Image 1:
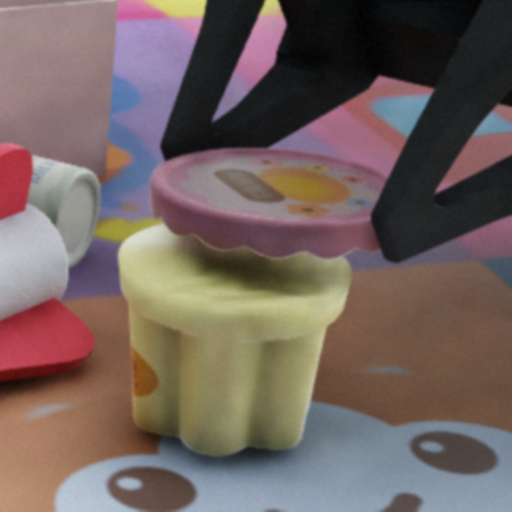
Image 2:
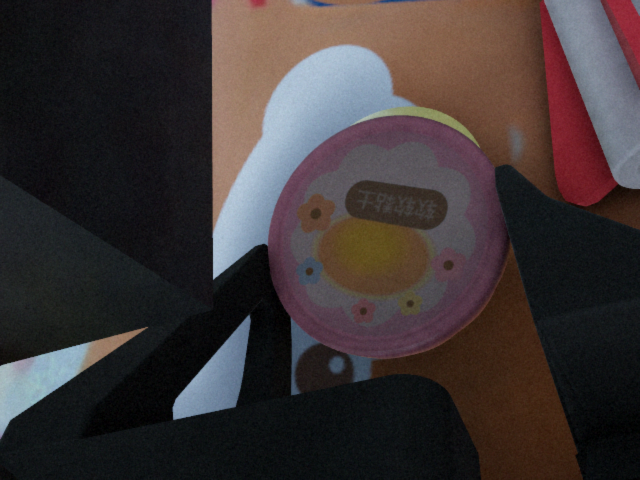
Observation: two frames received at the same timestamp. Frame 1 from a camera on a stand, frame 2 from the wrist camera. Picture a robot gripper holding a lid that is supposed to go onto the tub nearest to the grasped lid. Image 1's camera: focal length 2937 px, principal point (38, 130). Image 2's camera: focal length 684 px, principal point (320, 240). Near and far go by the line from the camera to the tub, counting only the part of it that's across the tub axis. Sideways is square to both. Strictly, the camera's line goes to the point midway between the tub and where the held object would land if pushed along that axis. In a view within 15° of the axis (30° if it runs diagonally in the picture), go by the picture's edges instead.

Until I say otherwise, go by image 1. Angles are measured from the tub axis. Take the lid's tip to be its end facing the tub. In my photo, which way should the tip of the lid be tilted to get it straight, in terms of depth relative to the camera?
Away from the camera

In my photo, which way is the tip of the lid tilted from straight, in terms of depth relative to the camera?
Toward the camera

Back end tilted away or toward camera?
away

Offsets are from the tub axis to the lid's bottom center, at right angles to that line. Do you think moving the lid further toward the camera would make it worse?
No

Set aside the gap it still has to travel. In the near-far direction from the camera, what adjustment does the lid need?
Move it nearer the camera.

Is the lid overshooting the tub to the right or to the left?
right

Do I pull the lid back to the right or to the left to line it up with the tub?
left
